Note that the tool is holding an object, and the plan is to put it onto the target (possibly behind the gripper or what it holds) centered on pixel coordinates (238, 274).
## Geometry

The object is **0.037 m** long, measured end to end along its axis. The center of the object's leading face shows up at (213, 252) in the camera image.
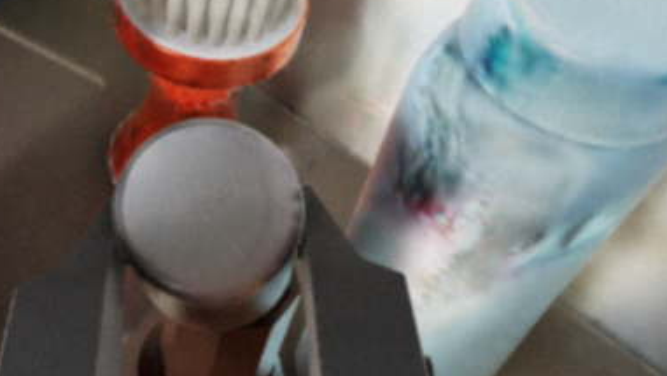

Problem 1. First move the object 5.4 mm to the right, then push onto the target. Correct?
Not yet. Tilt the object's back end 4° to the right and 22° further from the camera, pivoting on its leading end. Then make that move, and guide it straight on.

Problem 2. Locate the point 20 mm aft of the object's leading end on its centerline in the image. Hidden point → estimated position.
(208, 228)

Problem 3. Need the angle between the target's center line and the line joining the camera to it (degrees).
32

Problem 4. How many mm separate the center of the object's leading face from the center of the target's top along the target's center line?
5.8 mm

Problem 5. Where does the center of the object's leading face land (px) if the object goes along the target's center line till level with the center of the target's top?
(209, 268)
